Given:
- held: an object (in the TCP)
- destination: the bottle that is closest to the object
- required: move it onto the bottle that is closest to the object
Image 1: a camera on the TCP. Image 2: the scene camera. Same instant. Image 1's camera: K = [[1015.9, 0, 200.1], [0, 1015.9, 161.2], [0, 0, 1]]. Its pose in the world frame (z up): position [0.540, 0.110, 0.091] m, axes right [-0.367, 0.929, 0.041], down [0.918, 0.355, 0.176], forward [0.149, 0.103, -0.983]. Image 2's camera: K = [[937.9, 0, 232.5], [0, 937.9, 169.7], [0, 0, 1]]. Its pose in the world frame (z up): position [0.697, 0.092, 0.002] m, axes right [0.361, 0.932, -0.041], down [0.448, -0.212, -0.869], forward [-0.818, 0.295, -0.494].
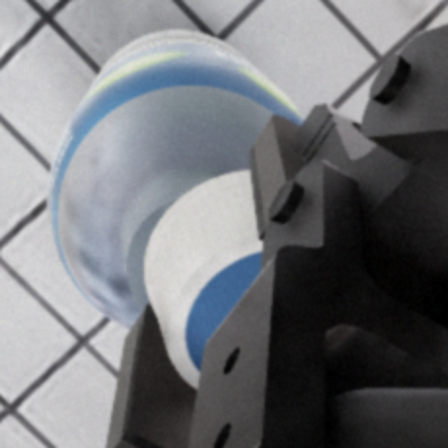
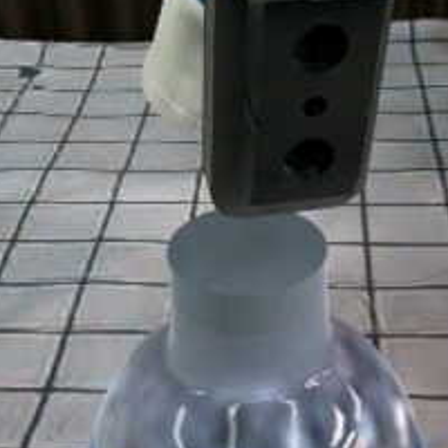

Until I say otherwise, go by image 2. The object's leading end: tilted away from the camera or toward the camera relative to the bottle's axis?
away

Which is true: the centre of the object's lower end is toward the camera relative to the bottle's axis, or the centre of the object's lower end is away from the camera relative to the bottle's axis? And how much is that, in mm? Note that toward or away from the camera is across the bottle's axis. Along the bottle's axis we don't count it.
away, 9 mm

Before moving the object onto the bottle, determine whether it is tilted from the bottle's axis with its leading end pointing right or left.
left
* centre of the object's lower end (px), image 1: [243, 259]
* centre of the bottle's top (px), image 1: [197, 266]
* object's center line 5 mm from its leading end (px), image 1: [251, 277]
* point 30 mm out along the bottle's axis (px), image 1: [205, 323]
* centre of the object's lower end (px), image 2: [240, 99]
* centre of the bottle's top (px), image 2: [246, 247]
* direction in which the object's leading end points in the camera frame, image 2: [-0.27, 0.78, 0.56]
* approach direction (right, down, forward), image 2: [0.04, 0.87, 0.49]
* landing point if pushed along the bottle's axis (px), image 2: [245, 214]
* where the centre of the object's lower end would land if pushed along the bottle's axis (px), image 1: [233, 226]
